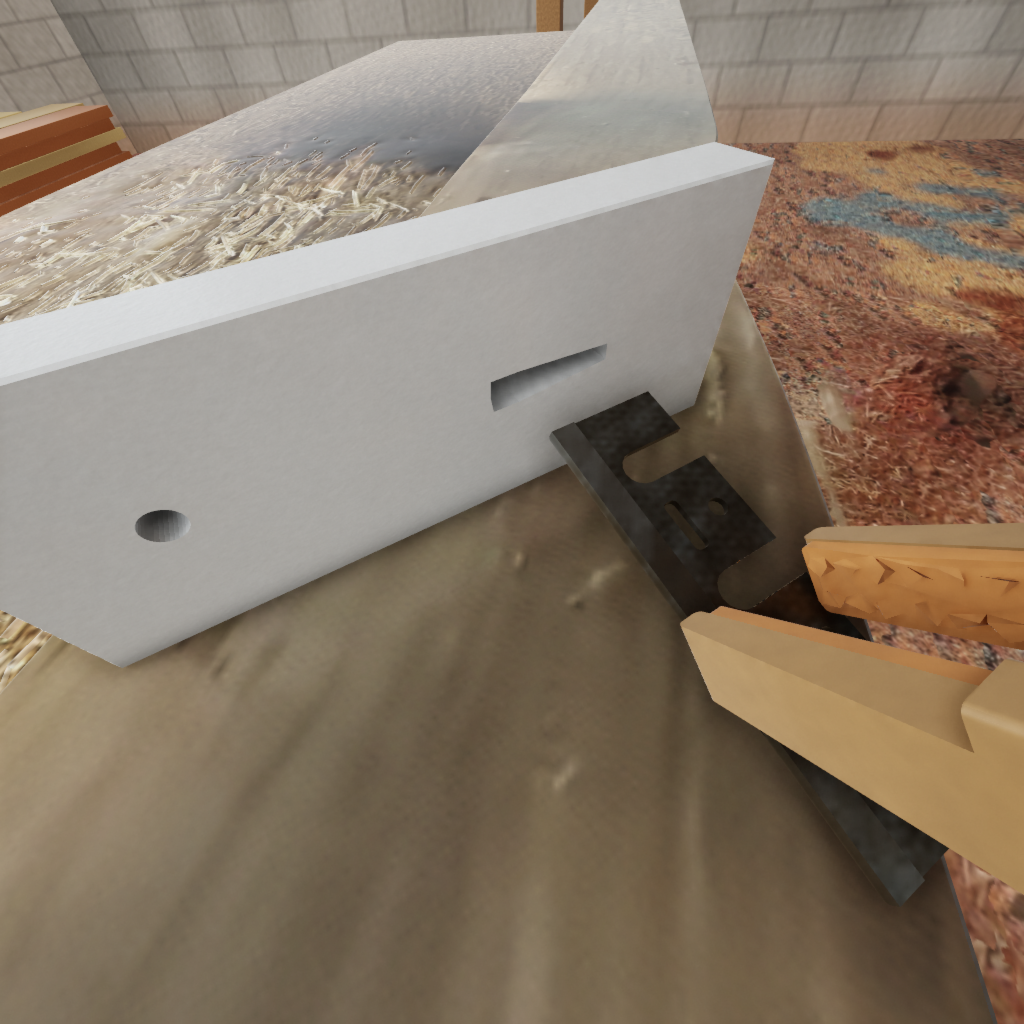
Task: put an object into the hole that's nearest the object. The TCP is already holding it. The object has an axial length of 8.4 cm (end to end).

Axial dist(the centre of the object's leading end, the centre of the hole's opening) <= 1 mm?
no
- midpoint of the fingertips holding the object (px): [772, 609]
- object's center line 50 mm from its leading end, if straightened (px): [808, 603]
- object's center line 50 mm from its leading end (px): [771, 628]
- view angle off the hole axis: 46.5°
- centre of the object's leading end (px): [599, 414]
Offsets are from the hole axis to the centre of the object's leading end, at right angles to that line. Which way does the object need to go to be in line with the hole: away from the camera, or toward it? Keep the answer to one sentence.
It needs to go toward the camera.
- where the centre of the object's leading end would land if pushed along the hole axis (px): [562, 380]
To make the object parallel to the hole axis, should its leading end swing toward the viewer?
no
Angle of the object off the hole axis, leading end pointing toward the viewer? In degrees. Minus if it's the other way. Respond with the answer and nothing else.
11.1
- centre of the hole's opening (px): [550, 374]
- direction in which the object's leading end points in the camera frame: [-0.50, -0.79, 0.36]
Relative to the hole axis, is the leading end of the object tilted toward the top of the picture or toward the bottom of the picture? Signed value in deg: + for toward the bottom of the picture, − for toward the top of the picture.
-7.9
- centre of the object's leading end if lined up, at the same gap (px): [588, 409]
